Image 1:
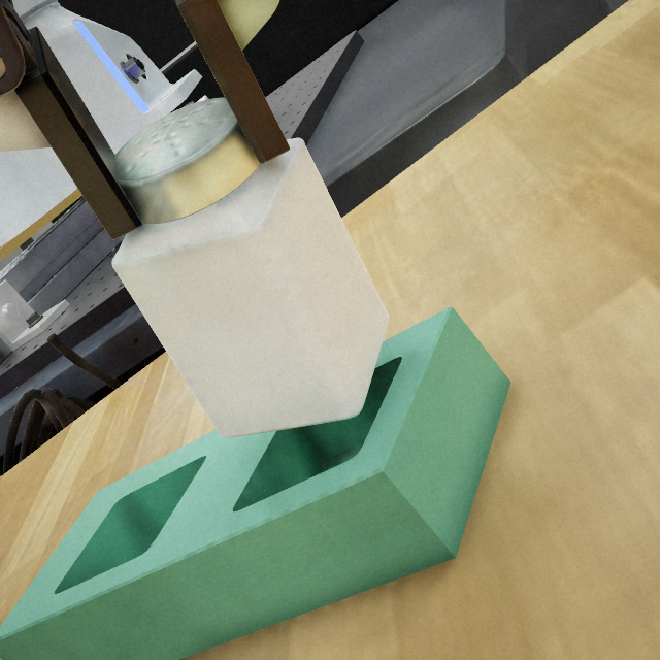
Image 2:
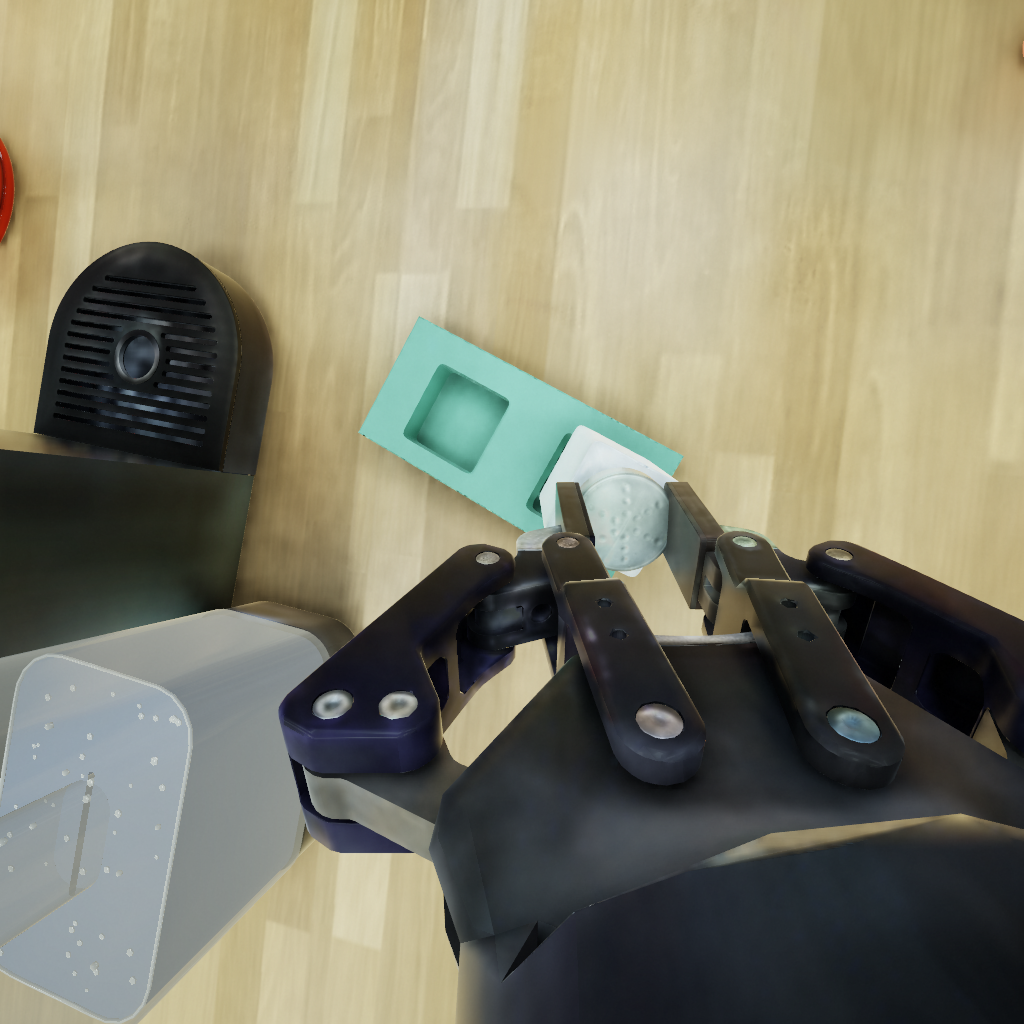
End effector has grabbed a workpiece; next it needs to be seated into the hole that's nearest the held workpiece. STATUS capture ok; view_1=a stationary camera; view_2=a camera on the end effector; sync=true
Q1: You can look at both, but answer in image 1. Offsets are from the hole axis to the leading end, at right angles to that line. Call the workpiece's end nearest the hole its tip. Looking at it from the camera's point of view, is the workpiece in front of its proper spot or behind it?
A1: behind

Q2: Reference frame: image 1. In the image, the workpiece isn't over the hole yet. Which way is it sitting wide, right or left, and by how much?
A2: Right, 6 mm

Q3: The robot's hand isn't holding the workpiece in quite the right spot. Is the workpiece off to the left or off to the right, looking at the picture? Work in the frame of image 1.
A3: It's off to the right.

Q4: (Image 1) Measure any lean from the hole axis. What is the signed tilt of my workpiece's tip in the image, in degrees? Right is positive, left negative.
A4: -9°

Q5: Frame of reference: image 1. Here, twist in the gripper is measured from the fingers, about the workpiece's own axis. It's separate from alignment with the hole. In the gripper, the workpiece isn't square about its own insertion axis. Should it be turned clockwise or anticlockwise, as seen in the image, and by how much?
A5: anticlockwise, 28°

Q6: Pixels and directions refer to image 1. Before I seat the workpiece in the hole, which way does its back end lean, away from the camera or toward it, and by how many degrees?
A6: Toward the camera, by 17 degrees.

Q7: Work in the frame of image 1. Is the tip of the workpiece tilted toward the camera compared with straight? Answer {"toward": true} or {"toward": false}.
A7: {"toward": false}

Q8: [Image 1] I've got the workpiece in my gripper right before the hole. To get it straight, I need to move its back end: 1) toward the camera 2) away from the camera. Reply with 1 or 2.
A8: 2
